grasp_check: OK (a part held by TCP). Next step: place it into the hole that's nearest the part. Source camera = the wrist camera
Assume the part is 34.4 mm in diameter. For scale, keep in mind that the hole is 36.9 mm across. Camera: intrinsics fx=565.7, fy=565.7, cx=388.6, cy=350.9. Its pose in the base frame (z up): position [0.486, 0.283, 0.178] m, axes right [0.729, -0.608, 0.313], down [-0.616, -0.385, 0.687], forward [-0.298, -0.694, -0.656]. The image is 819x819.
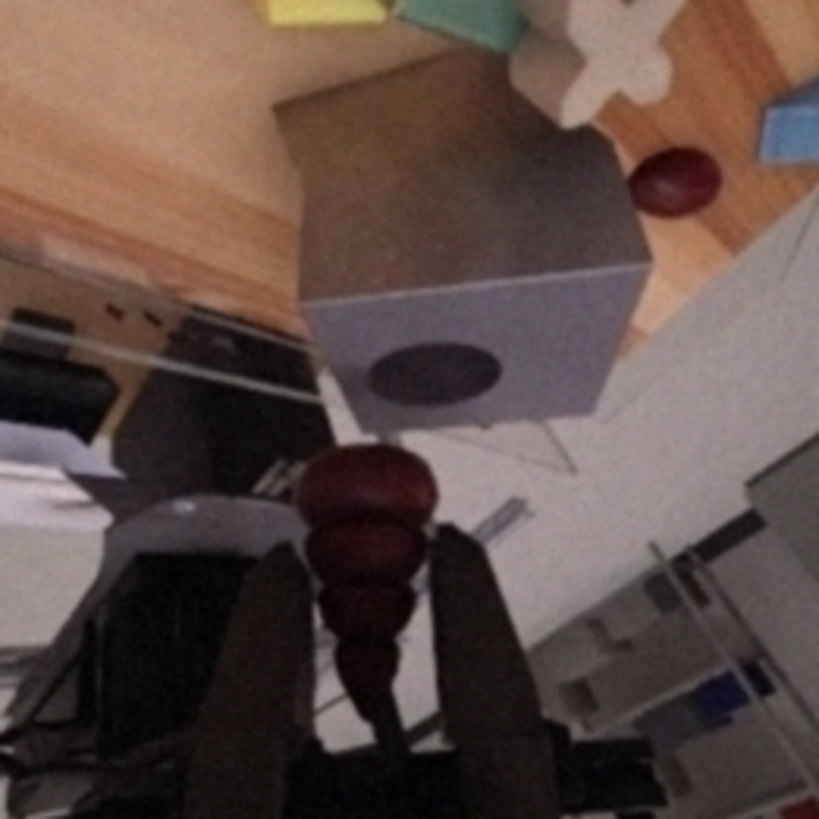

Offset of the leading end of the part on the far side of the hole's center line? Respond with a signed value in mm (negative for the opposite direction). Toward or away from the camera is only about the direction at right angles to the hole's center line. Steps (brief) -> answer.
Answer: Leading end at (366, 468), hole at (433, 378)
Gap along the axis ≈ 25.6 mm
Pushed straight in, it lands at (364, 376)
Its miss has a component of 5.3 px to the near side
Scale that way ≈ 1.73 px/mm
Offset = 5.3 / 1.73 = 3.1 mm
Final answer: -3.1
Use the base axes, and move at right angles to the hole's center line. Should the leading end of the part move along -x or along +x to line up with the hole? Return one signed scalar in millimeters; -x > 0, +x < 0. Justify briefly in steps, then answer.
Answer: Move right ≈ 18.6 mm, along [0.76, -0.58, 0.29]
Move to the far side ≈ 3.1 mm, along [-0.54, -0.82, -0.21]
x: 18.6 × 0.76 + 3.1 × -0.54 = 12.5 mm
Final answer: -12.5
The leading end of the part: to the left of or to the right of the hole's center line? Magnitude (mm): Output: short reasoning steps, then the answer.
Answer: Leading end at (366, 468), hole at (433, 378)
Gap along the axis ≈ 25.6 mm
Pushed straight in, it lands at (364, 376)
Its miss has a component of 68.6 px left
Scale that way ≈ 3.7 px/mm
Offset = 68.6 / 3.7 = 18.5 mm
Final answer: 18.5 mm left
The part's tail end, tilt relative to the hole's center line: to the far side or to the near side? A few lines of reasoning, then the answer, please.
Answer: If it were straight, the part would be seen about 71° from end-on
It's seen about 63° from end-on
Its tail end leans 71 - 63 = 8° to the near side, so its leading end points to the far side
Final answer: Near side
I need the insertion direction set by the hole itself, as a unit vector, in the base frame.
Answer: [0.36, 0.00, -0.93]
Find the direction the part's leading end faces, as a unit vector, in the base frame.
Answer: [0.27, -0.11, -0.96]
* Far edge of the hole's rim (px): (431, 406)
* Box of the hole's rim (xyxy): [365, 342, 502, 406]
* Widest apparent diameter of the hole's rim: 136 px
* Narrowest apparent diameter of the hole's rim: 63 px
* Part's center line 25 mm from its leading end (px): (366, 572)
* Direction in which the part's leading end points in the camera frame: [-0.03, -0.78, 0.62]
